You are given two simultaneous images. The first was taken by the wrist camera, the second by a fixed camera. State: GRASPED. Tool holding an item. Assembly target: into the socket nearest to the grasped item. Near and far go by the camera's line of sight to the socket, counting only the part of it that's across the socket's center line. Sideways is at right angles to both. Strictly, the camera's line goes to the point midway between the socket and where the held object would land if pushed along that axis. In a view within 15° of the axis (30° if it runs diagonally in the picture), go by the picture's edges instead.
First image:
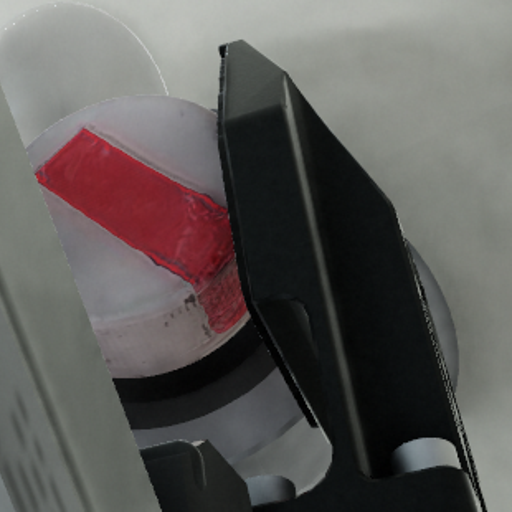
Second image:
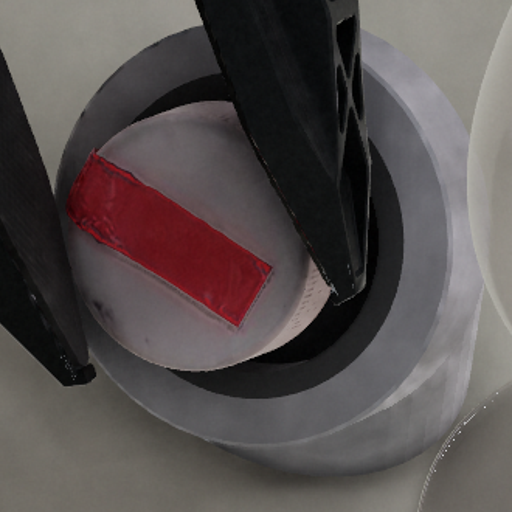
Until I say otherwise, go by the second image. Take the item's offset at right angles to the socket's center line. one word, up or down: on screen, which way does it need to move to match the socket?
down

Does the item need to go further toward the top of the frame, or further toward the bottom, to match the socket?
Further toward the bottom

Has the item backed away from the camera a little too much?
Yes

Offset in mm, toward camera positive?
-1 mm

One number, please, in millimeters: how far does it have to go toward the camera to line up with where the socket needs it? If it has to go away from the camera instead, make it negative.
+1 mm
